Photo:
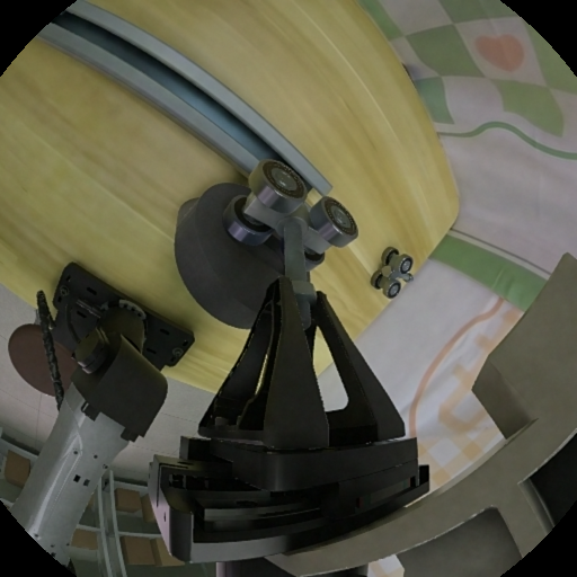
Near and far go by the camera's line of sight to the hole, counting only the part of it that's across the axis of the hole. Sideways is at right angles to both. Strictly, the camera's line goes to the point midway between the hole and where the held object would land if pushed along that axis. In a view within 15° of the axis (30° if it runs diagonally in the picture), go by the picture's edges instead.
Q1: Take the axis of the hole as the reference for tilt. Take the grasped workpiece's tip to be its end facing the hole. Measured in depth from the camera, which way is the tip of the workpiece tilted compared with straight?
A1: Away from the camera

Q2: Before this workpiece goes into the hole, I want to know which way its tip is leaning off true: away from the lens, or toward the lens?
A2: Away from the lens

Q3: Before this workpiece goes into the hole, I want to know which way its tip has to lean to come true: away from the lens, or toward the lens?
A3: Toward the lens

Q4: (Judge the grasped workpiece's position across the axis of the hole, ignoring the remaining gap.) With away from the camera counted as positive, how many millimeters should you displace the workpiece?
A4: 15.1 mm

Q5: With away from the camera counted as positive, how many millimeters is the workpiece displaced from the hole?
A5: -15.1 mm

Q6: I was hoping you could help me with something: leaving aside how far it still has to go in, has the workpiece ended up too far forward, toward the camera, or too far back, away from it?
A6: forward

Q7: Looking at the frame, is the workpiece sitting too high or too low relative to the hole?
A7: Too low

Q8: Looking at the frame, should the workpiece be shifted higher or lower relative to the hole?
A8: Higher

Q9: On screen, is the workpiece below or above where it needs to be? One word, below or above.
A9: below

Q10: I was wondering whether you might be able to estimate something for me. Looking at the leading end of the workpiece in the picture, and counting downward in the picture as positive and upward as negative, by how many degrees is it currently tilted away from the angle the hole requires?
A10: +8°

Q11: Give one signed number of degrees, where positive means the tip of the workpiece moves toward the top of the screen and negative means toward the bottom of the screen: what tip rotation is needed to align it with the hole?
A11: 8
